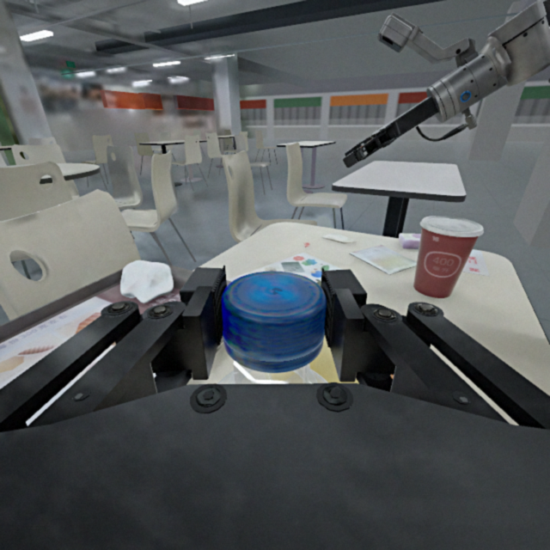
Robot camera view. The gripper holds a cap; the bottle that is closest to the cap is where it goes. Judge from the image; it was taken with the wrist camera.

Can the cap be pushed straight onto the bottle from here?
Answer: Not yet. Tilt the cap's top 3.1° to the near side, pivoting on its leading end. Then slide it straight on.
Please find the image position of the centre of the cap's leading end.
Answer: (273, 337)
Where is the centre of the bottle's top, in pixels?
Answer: (272, 354)
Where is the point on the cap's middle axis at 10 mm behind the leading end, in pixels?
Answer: (273, 311)
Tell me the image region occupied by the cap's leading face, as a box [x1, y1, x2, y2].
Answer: [223, 311, 322, 373]
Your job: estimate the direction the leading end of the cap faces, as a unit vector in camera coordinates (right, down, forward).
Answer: [-0.02, 0.91, 0.42]
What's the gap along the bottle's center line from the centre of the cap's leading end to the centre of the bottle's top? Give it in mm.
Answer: 7.5 mm
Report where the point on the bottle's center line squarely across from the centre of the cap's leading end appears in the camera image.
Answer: (272, 336)
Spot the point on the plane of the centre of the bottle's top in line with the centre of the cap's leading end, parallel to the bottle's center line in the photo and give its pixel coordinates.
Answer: (273, 355)
